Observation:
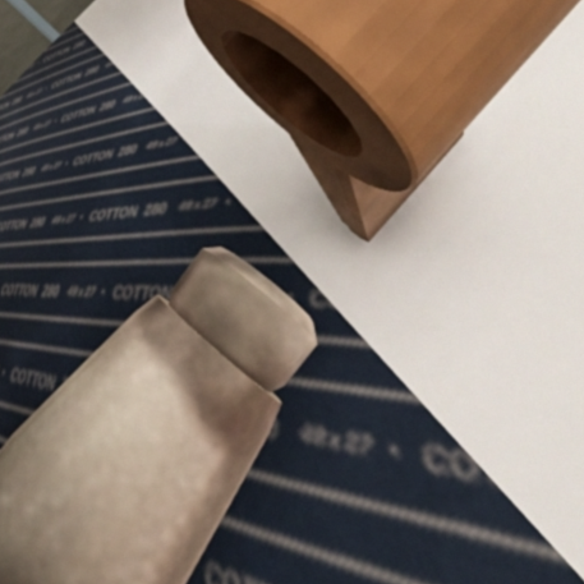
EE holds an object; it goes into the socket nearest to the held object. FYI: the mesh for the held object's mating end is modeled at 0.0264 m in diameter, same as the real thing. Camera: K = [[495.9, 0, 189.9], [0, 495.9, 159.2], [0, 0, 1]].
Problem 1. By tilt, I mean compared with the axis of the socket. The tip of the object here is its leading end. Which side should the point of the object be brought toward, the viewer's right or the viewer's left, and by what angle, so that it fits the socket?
The viewer's right, 4°

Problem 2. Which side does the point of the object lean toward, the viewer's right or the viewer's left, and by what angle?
The viewer's left, 4°

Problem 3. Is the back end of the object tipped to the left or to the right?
right

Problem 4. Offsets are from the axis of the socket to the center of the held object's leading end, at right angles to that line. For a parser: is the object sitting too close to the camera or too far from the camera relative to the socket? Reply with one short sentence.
It is too far from the camera.

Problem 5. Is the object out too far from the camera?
Yes

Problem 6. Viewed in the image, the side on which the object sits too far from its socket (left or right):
Right

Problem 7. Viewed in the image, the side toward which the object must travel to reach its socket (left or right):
Left

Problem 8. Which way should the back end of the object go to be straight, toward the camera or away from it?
Away from the camera, by 9°.
